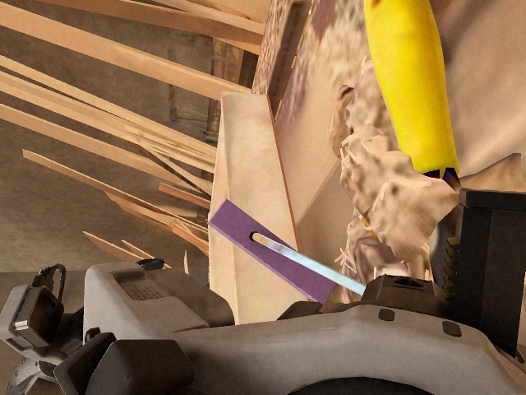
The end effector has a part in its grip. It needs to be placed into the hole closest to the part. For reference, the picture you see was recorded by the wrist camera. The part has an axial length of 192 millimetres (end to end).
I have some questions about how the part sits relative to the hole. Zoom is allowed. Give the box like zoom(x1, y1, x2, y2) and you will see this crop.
zoom(210, 180, 310, 280)
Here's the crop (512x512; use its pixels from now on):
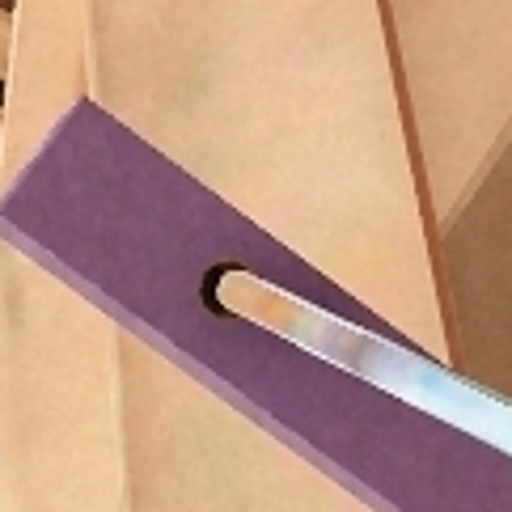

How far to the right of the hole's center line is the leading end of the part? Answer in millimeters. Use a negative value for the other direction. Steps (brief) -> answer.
Leading end at [231, 287], hole at [228, 289]
Gap along the axis ≈ 1.0 mm
Pushed straight in, it lands at [230, 287]
Its miss has a component of 1.9 px right
Scale that way ≈ 5.98 px/mm
Offset = 1.9 / 5.98 = 0.3 mm
Final answer: 0.3

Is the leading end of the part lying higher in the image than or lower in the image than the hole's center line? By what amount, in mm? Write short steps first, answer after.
Leading end at [231, 287], hole at [228, 289]
Gap along the axis ≈ 1.0 mm
Pushed straight in, it lands at [230, 287]
Its miss has a component of 2.3 px toward the top of the picture
Scale that way ≈ 6.13 px/mm
Offset = 2.3 / 6.13 = 0.4 mm
Final answer: Higher, 0.4 mm

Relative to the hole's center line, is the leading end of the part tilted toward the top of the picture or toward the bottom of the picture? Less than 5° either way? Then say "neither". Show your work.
Leading end at [231, 287]
50 mm back along its center line: [371, 357]
If it were straight, that would be at [303, 282]
The difference has a component of 75.0 px toward the bottom of the picture
At about 7.35 px/mm, that's 75.0 / 7.35 = 10.2 mm
Its rear end leans asin(10.2 / 50) = 12° that way, so its leading end points toward the top of the picture
Final answer: Up

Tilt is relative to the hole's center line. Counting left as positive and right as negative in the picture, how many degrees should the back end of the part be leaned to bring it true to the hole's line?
12°

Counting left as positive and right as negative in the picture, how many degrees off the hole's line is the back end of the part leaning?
-12°

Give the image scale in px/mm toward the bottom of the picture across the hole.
6.1

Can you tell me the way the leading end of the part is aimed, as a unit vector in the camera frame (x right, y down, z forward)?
[-0.41, -0.09, 0.91]

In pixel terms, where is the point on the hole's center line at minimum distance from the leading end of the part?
[229, 289]
